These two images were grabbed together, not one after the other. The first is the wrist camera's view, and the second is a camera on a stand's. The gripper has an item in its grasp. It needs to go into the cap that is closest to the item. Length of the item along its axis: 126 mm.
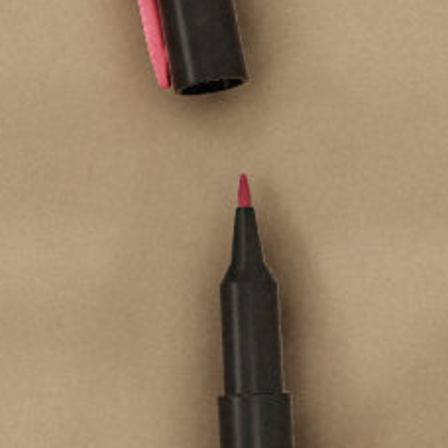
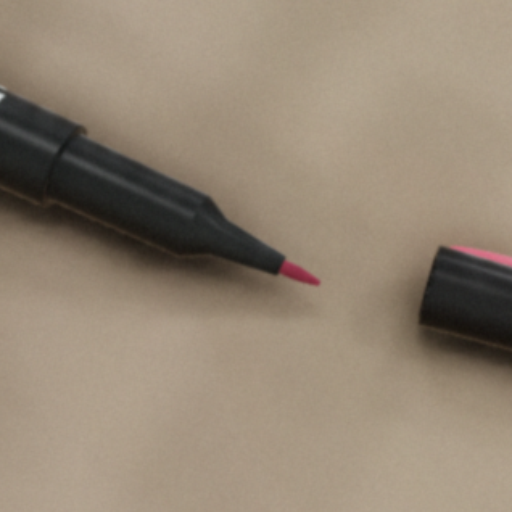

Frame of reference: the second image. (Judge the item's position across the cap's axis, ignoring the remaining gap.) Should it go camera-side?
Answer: Yes.
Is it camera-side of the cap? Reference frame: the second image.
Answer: No.
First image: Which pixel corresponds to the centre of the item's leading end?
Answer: [243, 173]
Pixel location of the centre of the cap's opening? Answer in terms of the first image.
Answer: [211, 86]
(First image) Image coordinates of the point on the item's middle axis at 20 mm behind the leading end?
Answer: [249, 314]
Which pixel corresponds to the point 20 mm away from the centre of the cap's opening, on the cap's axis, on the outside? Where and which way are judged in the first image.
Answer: [237, 226]
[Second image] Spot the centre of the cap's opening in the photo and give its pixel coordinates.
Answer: [428, 284]
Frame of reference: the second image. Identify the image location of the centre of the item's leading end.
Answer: [320, 284]
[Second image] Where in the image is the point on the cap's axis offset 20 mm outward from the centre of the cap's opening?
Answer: [265, 238]
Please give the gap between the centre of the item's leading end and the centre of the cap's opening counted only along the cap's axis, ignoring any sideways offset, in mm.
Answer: 12.5
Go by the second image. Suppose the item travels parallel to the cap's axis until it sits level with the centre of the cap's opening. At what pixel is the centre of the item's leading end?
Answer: [420, 311]
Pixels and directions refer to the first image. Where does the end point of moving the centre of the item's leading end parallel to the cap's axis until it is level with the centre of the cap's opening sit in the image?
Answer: [227, 88]
